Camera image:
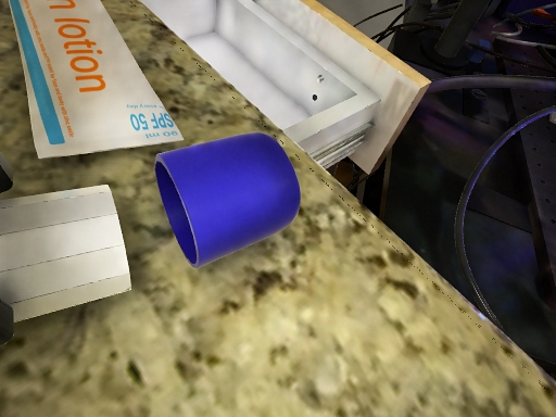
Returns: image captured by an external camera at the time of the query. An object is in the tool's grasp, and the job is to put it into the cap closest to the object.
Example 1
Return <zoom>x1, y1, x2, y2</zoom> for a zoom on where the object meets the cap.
<zoom>0, 50, 310, 360</zoom>
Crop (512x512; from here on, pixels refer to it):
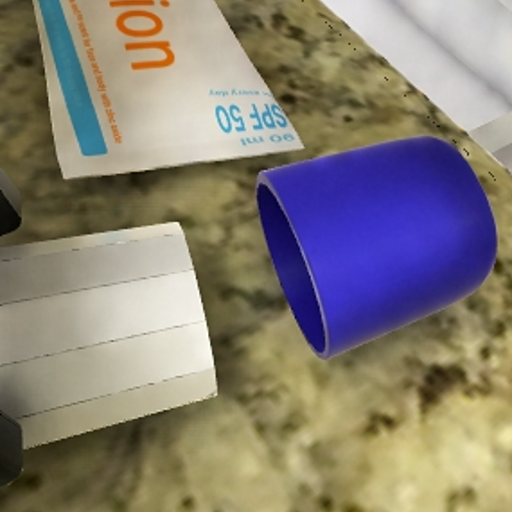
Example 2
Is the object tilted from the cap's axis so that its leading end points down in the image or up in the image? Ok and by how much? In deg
down, 7.0°
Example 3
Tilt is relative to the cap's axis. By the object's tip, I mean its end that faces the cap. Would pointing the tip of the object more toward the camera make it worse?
No
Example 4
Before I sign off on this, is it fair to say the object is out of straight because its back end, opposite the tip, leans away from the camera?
No
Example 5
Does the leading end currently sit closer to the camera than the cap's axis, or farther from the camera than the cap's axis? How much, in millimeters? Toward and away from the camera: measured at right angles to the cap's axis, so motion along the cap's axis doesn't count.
farther, 3 mm
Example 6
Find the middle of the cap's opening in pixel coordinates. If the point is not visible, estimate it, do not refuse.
(290, 269)
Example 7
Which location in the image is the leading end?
(197, 310)
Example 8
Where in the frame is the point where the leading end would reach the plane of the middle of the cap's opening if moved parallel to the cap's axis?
(290, 278)
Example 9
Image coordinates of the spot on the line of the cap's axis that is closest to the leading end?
(194, 301)
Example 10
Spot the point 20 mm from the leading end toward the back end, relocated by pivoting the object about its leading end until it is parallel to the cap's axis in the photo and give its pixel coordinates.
(73, 351)
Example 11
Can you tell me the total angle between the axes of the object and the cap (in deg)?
7.5°
